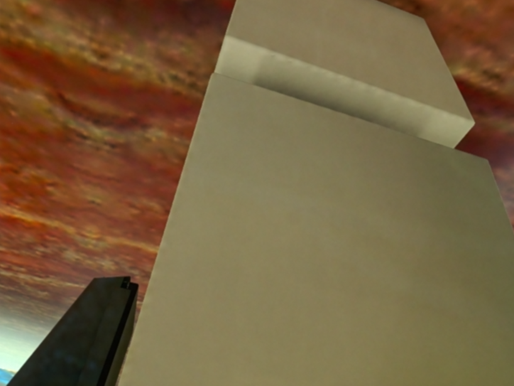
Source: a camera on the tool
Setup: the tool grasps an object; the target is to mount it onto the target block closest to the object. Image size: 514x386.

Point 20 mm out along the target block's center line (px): (302, 236)
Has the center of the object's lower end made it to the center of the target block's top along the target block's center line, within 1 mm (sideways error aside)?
No
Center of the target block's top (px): (302, 177)
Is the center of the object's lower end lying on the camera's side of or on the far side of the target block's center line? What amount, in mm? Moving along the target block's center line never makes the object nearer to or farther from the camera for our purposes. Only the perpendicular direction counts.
Far side, 1.3 mm
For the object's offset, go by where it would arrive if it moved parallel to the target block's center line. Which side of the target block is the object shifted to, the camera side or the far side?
The far side, 1.3 mm.
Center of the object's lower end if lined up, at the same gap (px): (302, 199)
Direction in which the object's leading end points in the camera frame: [0.12, -0.74, 0.66]
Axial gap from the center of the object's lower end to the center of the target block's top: 8.0 mm
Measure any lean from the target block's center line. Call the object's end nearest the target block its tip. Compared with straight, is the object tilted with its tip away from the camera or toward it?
It's tilted with its tip toward the camera.
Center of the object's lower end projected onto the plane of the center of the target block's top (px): (302, 180)
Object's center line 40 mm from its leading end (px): (295, 366)
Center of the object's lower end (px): (302, 202)
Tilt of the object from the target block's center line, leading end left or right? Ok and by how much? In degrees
Right, 2 degrees
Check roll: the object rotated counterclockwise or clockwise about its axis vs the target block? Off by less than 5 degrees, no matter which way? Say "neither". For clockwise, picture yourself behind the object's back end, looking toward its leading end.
neither
